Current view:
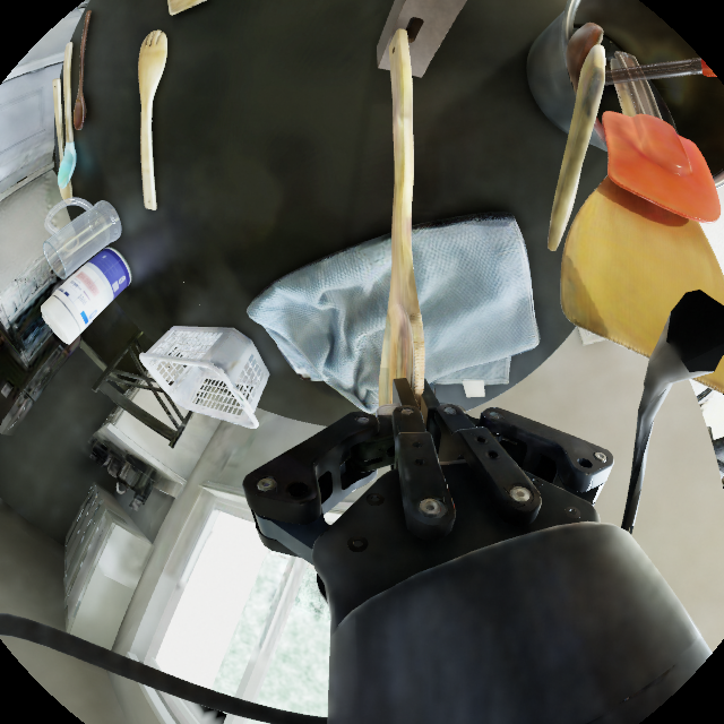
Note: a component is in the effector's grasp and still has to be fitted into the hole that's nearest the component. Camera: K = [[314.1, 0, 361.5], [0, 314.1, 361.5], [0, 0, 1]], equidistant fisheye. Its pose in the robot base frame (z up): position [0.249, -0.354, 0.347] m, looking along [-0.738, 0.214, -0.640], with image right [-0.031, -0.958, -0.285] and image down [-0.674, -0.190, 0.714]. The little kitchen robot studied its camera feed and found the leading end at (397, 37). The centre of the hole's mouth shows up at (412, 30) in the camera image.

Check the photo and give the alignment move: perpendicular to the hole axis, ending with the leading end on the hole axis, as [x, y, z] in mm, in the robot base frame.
[2.3, -11.5, -0.8]
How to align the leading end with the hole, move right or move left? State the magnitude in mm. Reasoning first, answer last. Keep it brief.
Leading end at (397, 37), hole at (412, 30)
Gap along the axis ≈ 9.1 mm
Pushed straight in, it lands at (397, 32)
Its miss has a component of 15.6 px left
Scale that way ≈ 1.33 px/mm
Offset = 15.6 / 1.33 = 11.7 mm
So: right, 11.7 mm
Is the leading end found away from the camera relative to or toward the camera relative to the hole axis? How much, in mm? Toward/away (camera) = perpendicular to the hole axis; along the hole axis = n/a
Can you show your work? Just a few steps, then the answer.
Leading end at (397, 37), hole at (412, 30)
Gap along the axis ≈ 9.1 mm
Pushed straight in, it lands at (397, 32)
Its miss has a component of 1.1 px away from the camera
Scale that way ≈ 0.97 px/mm
Offset = 1.1 / 0.97 = 1.1 mm
So: away, 1.1 mm
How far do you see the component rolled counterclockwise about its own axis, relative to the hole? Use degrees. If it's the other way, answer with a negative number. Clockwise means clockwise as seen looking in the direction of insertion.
0
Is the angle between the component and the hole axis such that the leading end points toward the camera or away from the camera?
toward
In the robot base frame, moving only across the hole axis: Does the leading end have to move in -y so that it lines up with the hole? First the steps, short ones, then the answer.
Move right ≈ 11.7 mm, along [0.13, -0.98, -0.14]
Move away from the camera ≈ -1.1 mm, along [-0.73, 0.00, -0.68]
y: 11.7 × -0.98 + -1.1 × 0.0 = -11.5 mm
So: yes
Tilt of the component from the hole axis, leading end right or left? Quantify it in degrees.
right, 3 deg
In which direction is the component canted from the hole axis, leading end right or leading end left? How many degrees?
right, 3 deg
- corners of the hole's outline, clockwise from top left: (411, 16), (424, 19), (412, 43), (400, 40)
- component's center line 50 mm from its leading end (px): (399, 80)
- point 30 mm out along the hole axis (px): (416, 48)
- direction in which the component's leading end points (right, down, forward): [0.02, -0.99, -0.16]
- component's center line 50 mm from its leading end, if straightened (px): (402, 72)
